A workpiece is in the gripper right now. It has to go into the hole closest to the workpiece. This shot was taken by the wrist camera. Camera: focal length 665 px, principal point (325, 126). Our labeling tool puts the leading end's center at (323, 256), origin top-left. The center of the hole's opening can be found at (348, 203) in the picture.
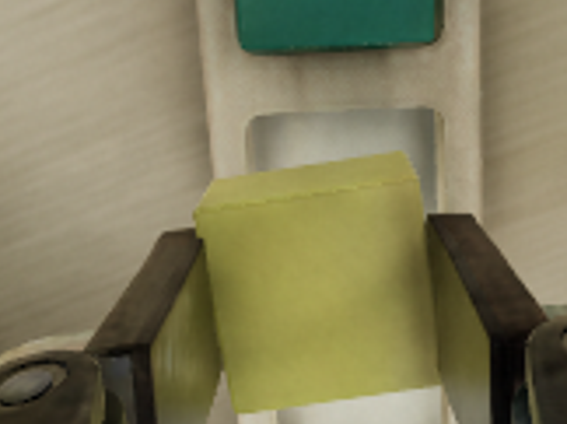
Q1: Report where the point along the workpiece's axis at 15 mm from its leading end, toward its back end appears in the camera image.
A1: (322, 296)
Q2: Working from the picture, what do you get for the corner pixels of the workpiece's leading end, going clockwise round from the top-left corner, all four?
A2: (210, 178), (405, 148), (430, 330), (246, 357)
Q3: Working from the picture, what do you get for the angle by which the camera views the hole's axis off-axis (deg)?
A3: 20°
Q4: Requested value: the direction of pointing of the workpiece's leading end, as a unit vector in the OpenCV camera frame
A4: [0.00, -0.19, 0.98]
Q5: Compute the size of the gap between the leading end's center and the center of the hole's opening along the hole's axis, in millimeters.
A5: 26 mm
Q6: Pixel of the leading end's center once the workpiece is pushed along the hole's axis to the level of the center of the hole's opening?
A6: (324, 203)
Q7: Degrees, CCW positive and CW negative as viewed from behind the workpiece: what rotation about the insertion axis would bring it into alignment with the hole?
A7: -6°
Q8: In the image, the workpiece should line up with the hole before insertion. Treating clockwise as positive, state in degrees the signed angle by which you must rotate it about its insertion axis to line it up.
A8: +6°
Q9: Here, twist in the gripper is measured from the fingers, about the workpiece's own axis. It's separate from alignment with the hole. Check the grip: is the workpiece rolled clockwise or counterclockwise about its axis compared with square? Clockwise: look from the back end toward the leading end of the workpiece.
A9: counterclockwise
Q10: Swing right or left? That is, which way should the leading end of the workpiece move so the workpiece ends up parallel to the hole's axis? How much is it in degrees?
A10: 0°
